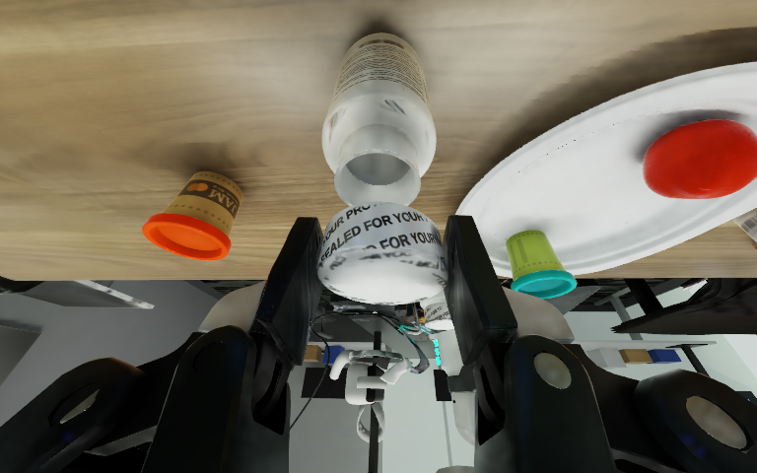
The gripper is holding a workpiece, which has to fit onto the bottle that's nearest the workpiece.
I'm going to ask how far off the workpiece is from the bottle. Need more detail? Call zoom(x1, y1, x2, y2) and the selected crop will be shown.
zoom(280, 90, 490, 300)
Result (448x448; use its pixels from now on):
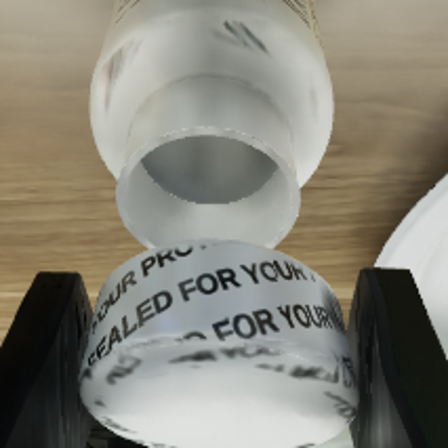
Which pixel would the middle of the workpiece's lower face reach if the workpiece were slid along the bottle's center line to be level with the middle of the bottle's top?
(219, 237)
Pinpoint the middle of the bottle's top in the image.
(207, 208)
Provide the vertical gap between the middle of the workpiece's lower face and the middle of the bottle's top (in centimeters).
1.74
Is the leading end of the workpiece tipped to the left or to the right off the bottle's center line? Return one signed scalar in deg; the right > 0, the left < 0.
1
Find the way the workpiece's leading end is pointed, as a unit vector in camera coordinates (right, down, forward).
[0.04, -0.81, 0.59]
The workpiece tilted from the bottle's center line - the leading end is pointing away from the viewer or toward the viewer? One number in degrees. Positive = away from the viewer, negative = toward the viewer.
1
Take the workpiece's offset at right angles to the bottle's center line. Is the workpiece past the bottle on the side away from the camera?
Yes
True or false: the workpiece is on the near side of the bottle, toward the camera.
False
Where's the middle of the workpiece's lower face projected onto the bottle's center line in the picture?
(205, 290)
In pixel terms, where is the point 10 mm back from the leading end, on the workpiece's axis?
(217, 372)
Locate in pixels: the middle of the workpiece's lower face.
(218, 317)
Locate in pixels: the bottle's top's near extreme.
(208, 127)
